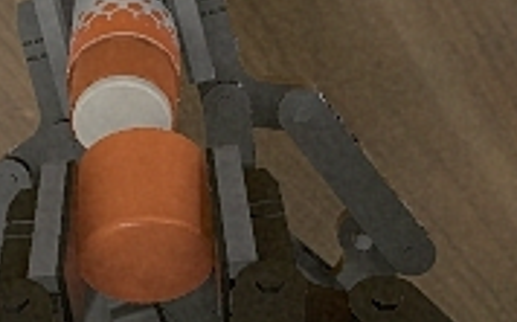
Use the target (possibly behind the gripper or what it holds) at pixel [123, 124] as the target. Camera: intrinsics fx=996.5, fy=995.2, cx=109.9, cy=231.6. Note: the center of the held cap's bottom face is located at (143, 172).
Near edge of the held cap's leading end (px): (143, 126)
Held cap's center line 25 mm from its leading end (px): (146, 267)
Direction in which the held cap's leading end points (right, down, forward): [0.00, -0.78, 0.63]
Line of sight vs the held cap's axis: 48°
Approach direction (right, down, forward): [0.01, -0.64, 0.76]
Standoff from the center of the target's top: 21 mm
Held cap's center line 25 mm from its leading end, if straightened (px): (144, 251)
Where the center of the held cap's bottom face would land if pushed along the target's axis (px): (141, 116)

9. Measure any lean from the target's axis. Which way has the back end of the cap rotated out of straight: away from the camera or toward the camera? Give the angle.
Away from the camera, 11°

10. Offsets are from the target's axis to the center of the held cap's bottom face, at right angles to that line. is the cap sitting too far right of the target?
yes

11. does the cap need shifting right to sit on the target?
no

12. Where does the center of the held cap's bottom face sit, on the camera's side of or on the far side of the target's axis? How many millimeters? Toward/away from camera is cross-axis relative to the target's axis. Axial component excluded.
Camera's side, 2 mm
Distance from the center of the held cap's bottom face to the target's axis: 5 mm
